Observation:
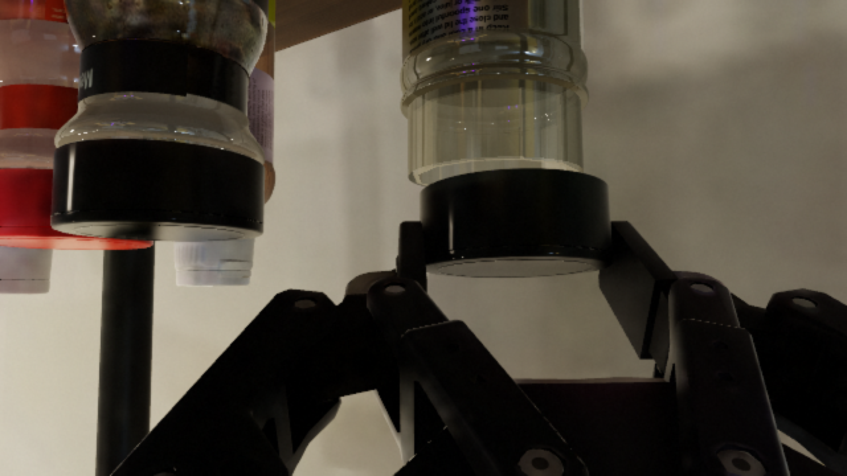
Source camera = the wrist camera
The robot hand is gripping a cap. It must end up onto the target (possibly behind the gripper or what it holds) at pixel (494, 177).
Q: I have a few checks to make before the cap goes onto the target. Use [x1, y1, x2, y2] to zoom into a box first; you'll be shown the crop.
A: [310, 50, 680, 420]
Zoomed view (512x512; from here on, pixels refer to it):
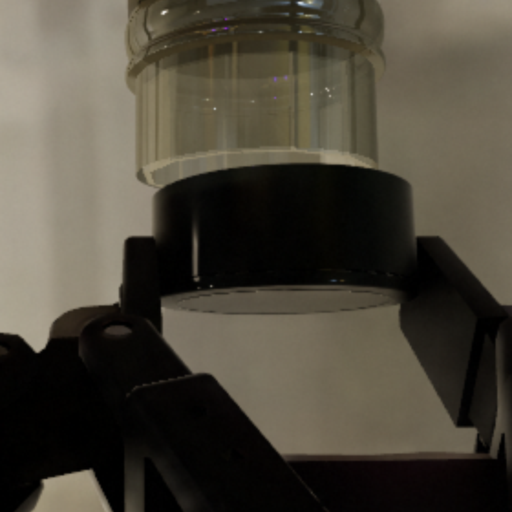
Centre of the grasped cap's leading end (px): (279, 199)
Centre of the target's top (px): (255, 175)
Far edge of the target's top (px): (257, 195)
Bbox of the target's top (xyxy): [142, 149, 372, 195]
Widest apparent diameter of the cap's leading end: 261 px
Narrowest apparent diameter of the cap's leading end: 62 px
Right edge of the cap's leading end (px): (411, 193)
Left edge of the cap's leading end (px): (152, 204)
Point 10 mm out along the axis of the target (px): (256, 222)
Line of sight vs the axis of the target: 78.6°
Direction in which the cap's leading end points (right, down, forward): [-0.01, -0.99, 0.17]
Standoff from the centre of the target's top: 5.1 mm
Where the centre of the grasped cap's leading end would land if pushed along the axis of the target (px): (278, 175)
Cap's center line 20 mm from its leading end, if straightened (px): (281, 293)
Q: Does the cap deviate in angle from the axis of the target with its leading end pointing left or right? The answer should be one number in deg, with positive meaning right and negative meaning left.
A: -0.4
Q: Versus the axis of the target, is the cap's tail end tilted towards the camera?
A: Yes
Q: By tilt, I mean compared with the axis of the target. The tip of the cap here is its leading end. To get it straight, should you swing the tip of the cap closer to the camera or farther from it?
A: closer
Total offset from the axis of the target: 4.9 mm
